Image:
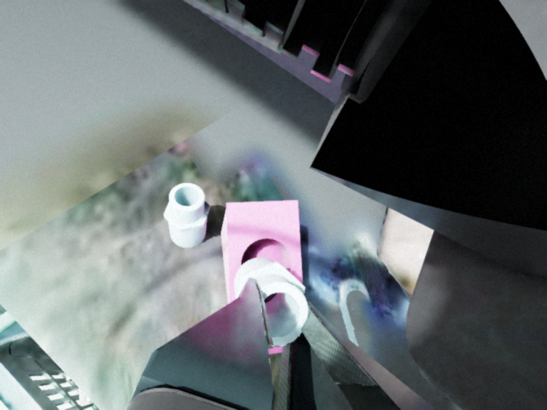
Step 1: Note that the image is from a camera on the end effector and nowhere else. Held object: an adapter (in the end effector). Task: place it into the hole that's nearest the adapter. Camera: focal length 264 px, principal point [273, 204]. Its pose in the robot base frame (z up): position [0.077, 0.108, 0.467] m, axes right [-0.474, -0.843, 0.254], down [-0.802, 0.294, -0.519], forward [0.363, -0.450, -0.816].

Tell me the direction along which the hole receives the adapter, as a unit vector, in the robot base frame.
[0.38, -0.27, -0.88]
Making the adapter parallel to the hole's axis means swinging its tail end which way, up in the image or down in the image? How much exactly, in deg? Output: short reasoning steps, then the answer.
Leading end at [259, 282]
50 mm back along its center line: [274, 306]
If it were straight, that would be at [273, 307]
The difference has a component of 1.0 px up in the image
At about 2.35 px/mm, that's 1.0 / 2.35 = 0.4 mm
Its tail end leans asin(0.4 / 50) = 0° that way
So: 0°
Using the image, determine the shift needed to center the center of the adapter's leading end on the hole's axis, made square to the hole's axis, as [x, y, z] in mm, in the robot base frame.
[7.2, -7.9, 5.6]
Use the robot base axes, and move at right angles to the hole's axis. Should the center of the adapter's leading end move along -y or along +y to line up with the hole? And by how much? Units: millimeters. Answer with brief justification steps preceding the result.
Move right ≈ 4.8 mm, along [-0.41, -0.90, 0.10]
Move down in the image ≈ -11.1 mm, along [-0.83, 0.33, -0.46]
y: 4.8 × -0.9 + -11.1 × 0.33 = -8.0 mm
So: 8.0 mm -y
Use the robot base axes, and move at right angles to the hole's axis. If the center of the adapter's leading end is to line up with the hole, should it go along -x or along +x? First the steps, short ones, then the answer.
Move right ≈ 4.8 mm, along [-0.41, -0.90, 0.10]
Move down in the image ≈ -11.1 mm, along [-0.83, 0.33, -0.46]
x: 4.8 × -0.41 + -11.1 × -0.83 = 7.2 mm
So: +x
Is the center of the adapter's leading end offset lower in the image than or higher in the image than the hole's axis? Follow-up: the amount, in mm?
11.1 mm lower
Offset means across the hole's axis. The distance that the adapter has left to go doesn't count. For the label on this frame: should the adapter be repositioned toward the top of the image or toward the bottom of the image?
Top
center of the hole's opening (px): [266, 264]
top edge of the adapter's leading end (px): [259, 257]
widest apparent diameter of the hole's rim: 52 px
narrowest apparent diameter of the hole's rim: 49 px
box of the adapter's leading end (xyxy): [234, 257, 283, 308]
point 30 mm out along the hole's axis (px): [275, 272]
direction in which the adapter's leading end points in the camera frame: [-0.18, 0.08, 0.98]
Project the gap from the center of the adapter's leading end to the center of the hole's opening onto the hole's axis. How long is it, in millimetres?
Can't tell exactly from nearly end-on: roughly 0 to 12 mm. A look from the side would help.
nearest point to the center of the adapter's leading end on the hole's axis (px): [266, 264]
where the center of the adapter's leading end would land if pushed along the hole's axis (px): [259, 282]
